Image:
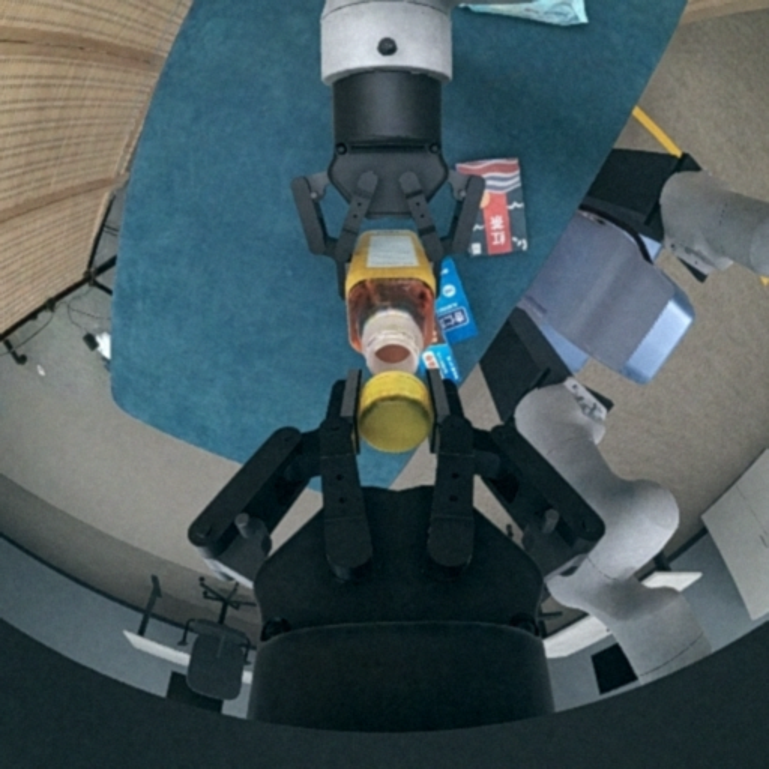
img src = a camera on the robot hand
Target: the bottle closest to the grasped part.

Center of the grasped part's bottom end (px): [394, 398]
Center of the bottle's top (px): [393, 363]
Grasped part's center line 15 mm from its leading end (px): [395, 419]
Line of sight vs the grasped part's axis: 37°
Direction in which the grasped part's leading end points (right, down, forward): [0.00, -0.57, 0.82]
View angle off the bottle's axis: 31°
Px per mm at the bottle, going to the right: 2.0
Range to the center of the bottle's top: 18.6 cm
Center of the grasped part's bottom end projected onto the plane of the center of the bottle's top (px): [393, 374]
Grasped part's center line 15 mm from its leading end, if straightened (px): [395, 418]
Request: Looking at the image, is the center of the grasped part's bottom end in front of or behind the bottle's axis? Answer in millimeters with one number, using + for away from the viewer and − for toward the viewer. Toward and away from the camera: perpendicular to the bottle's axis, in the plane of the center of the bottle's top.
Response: 6.8
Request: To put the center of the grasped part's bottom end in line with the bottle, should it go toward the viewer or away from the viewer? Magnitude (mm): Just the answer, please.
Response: Toward, 6.8 mm
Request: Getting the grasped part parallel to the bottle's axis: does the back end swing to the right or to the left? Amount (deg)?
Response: 0°
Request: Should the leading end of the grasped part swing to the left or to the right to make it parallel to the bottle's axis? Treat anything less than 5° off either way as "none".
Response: none
